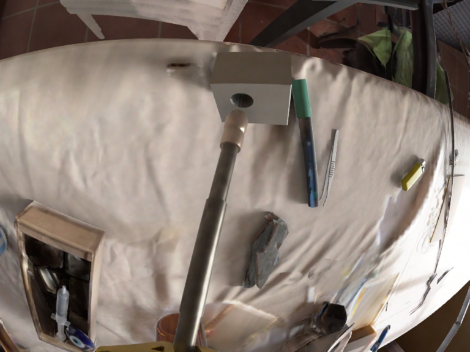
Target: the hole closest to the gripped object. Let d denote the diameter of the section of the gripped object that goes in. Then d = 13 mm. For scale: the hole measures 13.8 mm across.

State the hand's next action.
Tilt the gripped object's tail end 4 degrees right and 7 degrees away from the camera, pivoting on its leading end. Move the gripped object 1 mm right and 5 mm toward the camera. Then guide it straight in.
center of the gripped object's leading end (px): [238, 113]
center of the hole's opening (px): [241, 100]
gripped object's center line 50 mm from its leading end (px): [220, 188]
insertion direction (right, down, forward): [0.13, -0.93, 0.34]
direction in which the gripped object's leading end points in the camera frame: [0.19, -0.87, 0.46]
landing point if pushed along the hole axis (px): [239, 106]
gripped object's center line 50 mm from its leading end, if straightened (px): [226, 193]
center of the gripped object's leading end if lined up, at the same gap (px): [240, 108]
